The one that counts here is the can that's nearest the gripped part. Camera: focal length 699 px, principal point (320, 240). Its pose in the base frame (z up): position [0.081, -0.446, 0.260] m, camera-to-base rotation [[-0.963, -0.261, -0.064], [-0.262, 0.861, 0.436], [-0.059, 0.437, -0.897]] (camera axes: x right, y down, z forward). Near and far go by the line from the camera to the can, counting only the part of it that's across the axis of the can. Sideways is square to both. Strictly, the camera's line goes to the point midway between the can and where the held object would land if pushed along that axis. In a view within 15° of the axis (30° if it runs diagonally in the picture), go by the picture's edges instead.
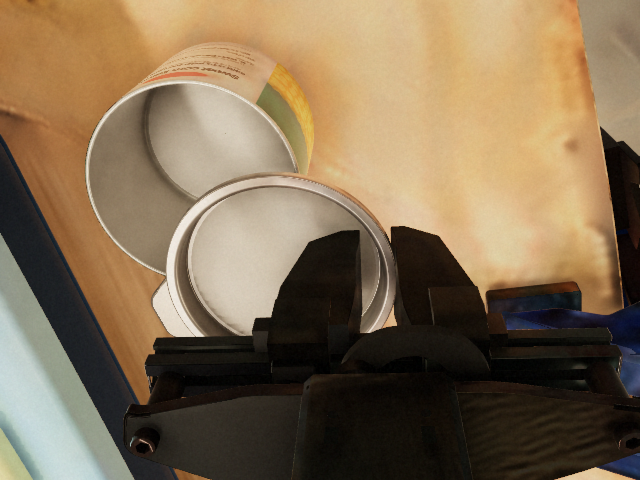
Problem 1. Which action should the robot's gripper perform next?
Move the gripped part 31.1 mm left and 9.4 mm to the near side. Then guide it straight in.
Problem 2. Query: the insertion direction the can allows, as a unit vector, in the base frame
[0.00, 0.00, -1.00]
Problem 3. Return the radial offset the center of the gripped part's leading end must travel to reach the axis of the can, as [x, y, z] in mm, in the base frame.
[29.7, -13.0, 0.0]
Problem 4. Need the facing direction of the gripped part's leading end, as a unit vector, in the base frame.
[0.01, -0.03, -1.00]
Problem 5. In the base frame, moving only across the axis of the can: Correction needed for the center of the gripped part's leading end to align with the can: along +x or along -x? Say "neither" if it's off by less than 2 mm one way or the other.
+x
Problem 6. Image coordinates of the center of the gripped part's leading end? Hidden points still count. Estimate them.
(283, 265)
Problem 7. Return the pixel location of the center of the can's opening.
(192, 188)
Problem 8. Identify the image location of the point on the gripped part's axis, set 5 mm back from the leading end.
(282, 275)
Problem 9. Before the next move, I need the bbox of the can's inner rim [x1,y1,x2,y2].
[89, 83, 296, 279]
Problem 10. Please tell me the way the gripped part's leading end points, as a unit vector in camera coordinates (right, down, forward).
[0.05, -0.47, 0.88]
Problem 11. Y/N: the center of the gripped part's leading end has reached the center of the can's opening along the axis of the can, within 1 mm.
No
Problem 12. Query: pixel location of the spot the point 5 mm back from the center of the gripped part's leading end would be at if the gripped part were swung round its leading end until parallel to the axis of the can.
(281, 274)
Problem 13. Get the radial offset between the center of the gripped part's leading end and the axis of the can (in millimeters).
32.4
